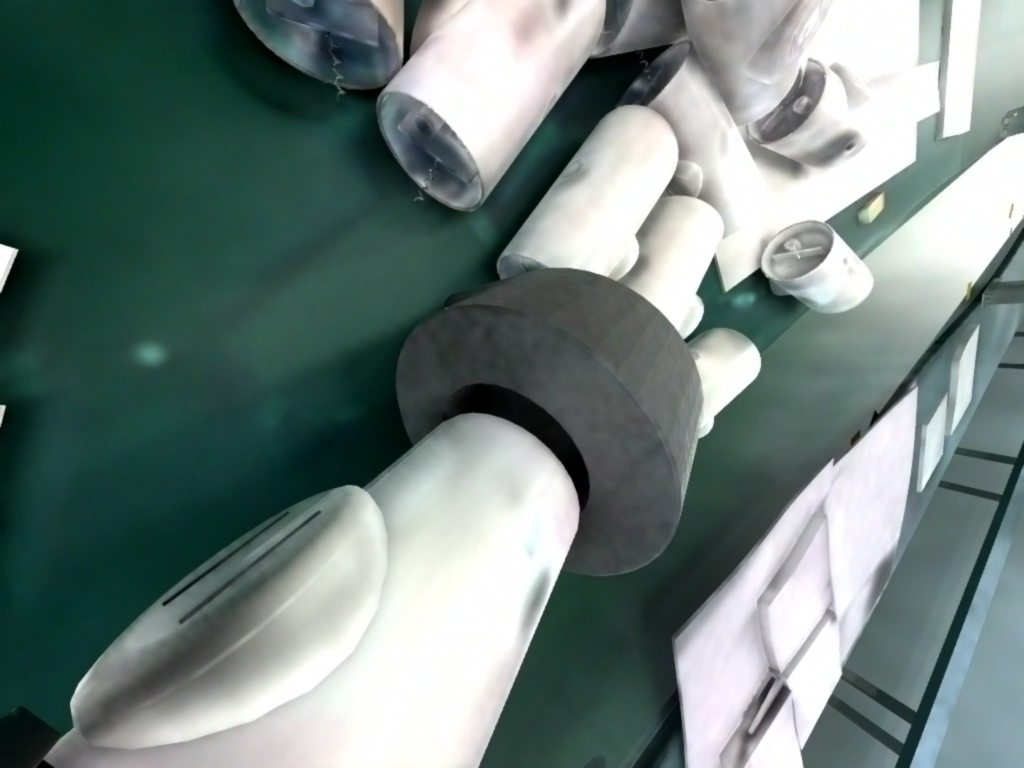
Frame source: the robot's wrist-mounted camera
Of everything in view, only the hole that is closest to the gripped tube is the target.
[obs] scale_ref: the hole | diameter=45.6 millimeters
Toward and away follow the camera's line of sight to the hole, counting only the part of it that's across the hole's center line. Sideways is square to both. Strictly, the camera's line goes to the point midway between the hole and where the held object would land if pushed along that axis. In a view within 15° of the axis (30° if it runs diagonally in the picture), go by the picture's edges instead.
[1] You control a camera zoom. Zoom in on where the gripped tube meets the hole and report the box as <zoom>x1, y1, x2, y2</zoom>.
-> <zoom>190, 158, 800, 768</zoom>
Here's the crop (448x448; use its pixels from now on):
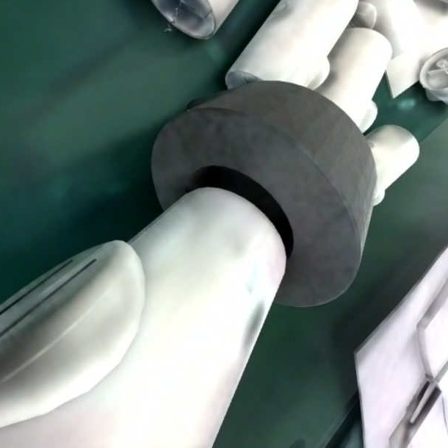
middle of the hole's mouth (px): x=233, y=221
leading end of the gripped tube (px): x=229, y=236
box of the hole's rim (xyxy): [185, 165, 293, 269]
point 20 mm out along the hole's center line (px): x=198, y=261
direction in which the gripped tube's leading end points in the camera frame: [0.47, -0.43, 0.77]
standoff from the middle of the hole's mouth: 2.6 mm
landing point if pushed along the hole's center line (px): x=233, y=232
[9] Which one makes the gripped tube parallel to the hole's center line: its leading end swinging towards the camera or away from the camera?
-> towards
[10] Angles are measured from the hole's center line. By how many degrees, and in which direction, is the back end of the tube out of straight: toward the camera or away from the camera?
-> 5°, toward the camera
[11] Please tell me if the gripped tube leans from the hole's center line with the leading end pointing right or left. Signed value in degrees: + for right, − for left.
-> -2
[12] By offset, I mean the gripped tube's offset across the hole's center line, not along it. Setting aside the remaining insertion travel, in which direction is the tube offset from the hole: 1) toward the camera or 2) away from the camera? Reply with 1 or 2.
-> 2
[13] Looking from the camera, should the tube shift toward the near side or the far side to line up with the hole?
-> Near side
